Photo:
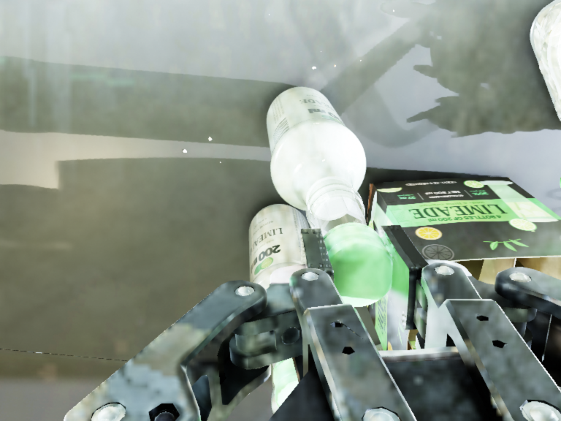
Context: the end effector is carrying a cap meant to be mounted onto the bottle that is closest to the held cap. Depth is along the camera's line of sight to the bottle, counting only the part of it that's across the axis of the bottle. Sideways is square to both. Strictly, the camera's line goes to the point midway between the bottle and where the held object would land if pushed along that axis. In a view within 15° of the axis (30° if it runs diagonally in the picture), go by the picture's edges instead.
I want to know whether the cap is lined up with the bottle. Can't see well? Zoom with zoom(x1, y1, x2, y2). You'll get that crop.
zoom(270, 180, 410, 320)
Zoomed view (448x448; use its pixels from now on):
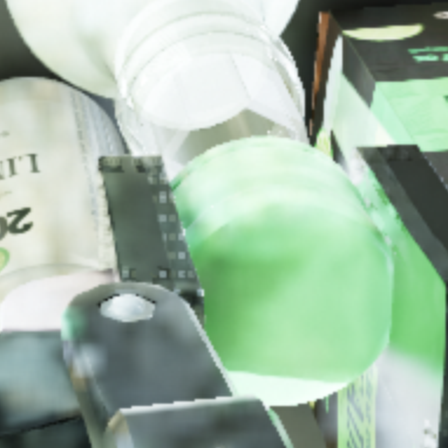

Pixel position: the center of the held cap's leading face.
(256, 233)

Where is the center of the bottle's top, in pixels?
(235, 171)

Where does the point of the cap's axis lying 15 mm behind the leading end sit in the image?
(281, 298)

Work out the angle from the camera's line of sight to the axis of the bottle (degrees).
33°

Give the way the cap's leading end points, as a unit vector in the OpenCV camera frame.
[-0.04, -0.38, 0.92]

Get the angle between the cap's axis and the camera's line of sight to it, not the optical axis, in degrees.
30°

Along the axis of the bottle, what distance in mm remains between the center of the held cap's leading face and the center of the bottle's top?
11.1 mm

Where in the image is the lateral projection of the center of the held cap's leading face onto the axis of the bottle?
(254, 219)

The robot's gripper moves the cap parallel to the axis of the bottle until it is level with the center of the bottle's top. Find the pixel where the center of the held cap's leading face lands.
(237, 184)

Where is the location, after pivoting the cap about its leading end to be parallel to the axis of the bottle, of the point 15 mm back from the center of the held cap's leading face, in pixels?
(285, 309)

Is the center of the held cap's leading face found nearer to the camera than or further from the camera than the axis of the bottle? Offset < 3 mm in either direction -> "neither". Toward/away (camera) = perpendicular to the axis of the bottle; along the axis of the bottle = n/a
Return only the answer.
neither

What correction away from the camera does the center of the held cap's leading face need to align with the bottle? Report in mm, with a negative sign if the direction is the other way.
-1.8

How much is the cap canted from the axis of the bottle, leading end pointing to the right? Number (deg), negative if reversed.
0

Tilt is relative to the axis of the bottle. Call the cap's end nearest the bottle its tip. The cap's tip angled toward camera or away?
away

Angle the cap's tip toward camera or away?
toward
